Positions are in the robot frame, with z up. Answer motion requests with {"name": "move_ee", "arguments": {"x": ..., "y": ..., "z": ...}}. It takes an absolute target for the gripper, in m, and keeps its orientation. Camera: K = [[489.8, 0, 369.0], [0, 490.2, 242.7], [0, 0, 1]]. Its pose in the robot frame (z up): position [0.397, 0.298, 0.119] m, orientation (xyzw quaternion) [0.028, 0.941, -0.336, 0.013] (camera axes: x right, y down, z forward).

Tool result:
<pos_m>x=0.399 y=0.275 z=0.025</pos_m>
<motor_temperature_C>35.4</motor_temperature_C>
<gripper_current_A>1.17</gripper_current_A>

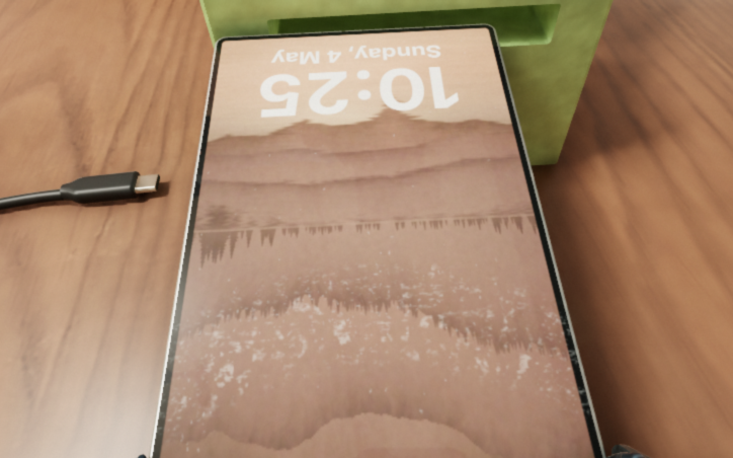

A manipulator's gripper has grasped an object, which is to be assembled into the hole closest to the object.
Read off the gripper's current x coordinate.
0.399 m

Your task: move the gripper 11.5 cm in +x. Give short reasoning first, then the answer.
Now at x=0.399 y=0.275 z=0.025
Move by x=0.115 y=0.000 z=0.000
x: 0.399 + 0.115 = 0.514
y: 0.275 + 0.000 = 0.275
z: 0.025 + 0.000 = 0.025
Answer: {"name": "move_ee", "arguments": {"x": 0.514, "y": 0.275, "z": 0.025}}
